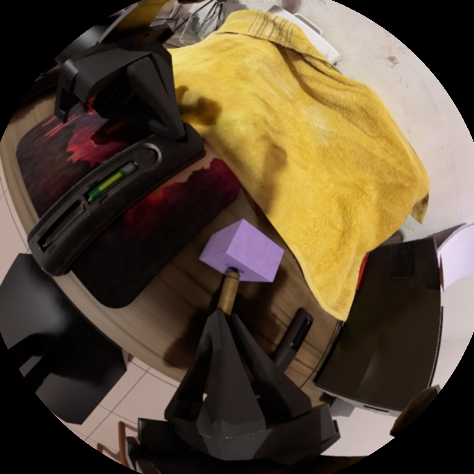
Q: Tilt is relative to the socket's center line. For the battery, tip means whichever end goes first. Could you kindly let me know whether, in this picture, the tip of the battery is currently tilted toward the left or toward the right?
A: The tip is tilted toward the left.
